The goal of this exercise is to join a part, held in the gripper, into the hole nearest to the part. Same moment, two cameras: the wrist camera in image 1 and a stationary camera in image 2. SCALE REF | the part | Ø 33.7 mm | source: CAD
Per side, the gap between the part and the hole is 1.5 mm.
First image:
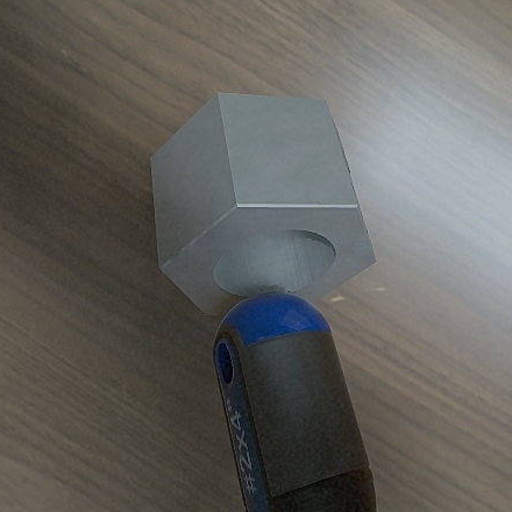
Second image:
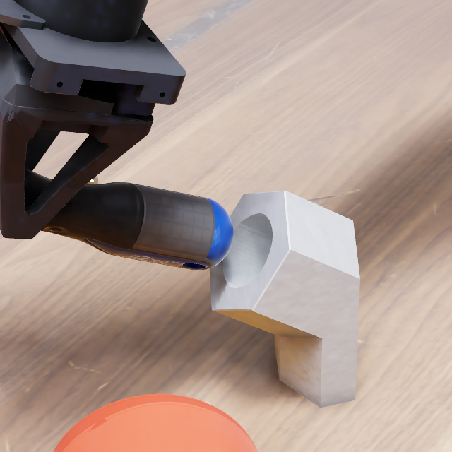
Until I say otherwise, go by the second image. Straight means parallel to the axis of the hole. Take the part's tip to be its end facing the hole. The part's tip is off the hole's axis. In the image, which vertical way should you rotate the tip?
Down
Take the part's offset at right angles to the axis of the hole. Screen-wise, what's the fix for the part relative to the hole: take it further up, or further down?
Take it further down on the screen.
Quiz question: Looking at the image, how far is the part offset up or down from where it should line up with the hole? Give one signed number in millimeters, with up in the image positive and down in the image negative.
+1.3 mm
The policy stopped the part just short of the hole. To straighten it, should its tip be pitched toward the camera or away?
Its tip should be pitched away from the camera.
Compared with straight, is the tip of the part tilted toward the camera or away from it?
The tip is tilted 2° toward the camera.
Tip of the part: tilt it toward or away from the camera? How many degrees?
Away, 2°
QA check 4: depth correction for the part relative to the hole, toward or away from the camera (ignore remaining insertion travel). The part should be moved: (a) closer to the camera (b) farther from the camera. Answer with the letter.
a
